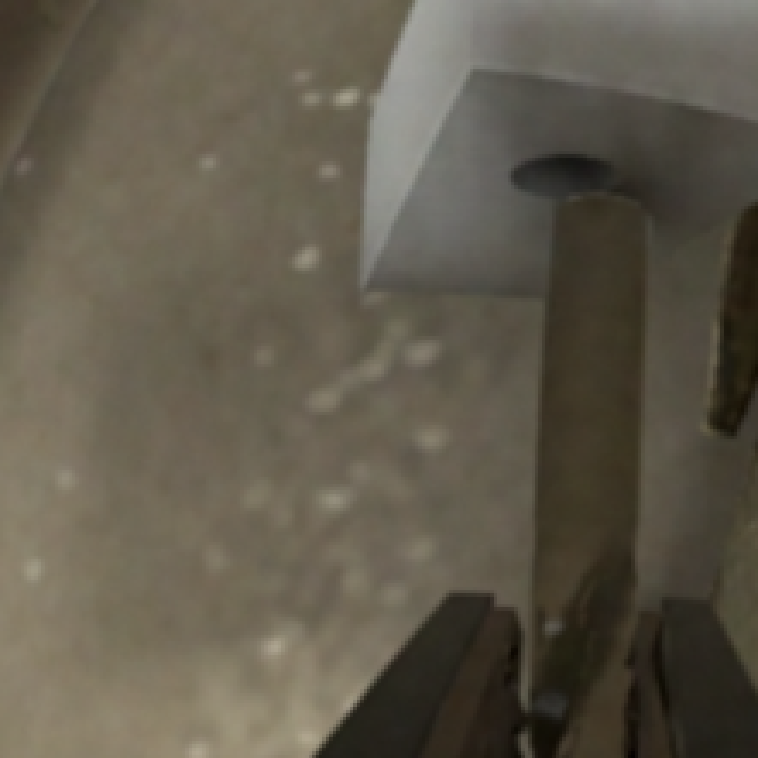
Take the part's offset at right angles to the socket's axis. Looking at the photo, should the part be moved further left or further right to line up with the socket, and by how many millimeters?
Further left, 3.5 mm
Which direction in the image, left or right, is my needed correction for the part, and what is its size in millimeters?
Left, 3.5 mm
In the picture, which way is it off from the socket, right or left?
right
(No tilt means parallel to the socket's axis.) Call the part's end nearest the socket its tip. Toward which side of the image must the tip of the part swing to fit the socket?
Left
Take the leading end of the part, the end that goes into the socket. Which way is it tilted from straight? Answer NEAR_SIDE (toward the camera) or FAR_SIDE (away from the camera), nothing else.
FAR_SIDE
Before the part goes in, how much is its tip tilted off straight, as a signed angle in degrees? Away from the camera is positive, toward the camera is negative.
+7°
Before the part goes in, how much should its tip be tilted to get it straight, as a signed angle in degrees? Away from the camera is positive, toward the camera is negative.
-7°
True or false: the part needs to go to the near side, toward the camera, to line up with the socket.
True
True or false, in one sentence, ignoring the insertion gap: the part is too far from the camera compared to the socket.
True, it is too far from the camera.
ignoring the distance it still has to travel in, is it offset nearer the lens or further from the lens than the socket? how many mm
further from the lens, 5.4 mm
